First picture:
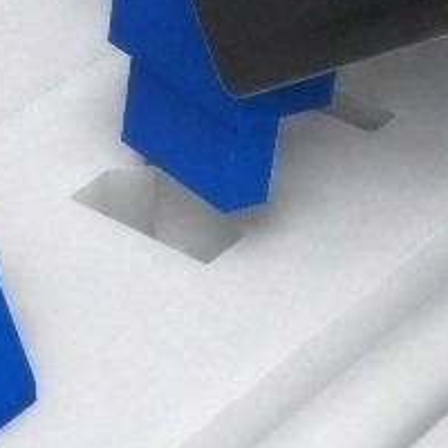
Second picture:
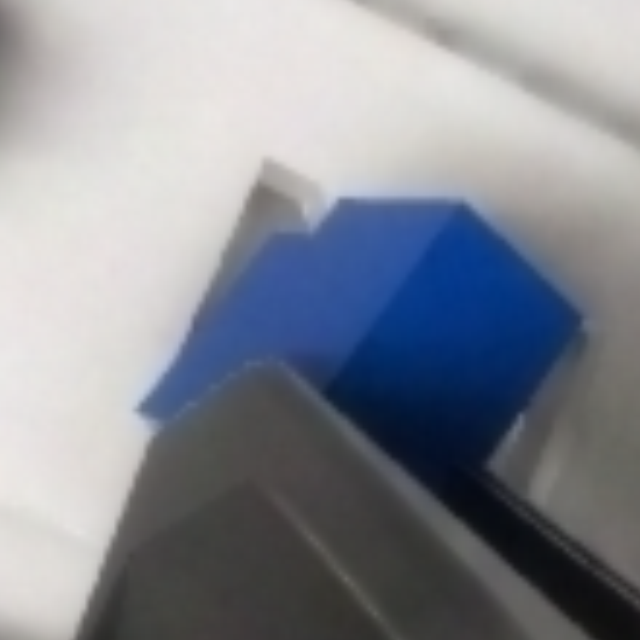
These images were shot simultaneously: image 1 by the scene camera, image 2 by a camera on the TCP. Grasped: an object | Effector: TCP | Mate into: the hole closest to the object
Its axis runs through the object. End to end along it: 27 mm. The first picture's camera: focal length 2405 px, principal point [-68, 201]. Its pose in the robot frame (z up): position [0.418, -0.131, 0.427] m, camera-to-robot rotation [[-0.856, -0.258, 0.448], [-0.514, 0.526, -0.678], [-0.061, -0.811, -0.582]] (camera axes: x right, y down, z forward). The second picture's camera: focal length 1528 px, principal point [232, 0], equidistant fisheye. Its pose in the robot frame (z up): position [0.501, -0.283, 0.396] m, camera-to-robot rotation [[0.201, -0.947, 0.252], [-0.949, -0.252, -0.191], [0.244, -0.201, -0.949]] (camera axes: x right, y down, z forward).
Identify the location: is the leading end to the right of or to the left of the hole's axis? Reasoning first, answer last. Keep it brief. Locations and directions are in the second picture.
Leading end at [245, 354], hole at [275, 288]
Gap along the axis ≈ 9.3 mm
Pushed straight in, it lands at [216, 352]
Its miss has a component of 59.5 px to the left
Scale that way ≈ 12.08 px/mm
Offset = 59.5 / 12.08 = 4.9 mm
Answer: left

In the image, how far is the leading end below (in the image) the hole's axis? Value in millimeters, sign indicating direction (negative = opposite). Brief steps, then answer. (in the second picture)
Leading end at [245, 354], hole at [275, 288]
Gap along the axis ≈ 9.3 mm
Pushed straight in, it lands at [216, 352]
Its miss has a component of 63.9 px toward the bottom of the picture
Scale that way ≈ 12.39 px/mm
Offset = 63.9 / 12.39 = 5.2 mm
Answer: 5.2

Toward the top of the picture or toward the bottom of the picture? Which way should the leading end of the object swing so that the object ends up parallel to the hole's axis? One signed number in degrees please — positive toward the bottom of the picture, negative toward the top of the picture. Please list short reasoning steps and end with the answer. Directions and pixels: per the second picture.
Leading end at [245, 354]
20 mm back along its center line: [373, 387]
If it were straight, that would be at [328, 361]
The difference has a component of 27.0 px toward the bottom of the picture
At about 16.06 px/mm, that's 27.0 / 16.06 = 1.7 mm
Its rear end leans asin(1.7 / 20) = 5° that way, so its leading end points toward the top of the picture
Answer: 5
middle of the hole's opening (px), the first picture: [166, 206]
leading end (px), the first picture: [203, 167]
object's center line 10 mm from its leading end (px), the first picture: [216, 78]
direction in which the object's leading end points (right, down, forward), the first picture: [-0.07, 0.87, 0.48]
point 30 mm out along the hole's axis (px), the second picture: [406, 277]
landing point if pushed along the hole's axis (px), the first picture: [203, 241]
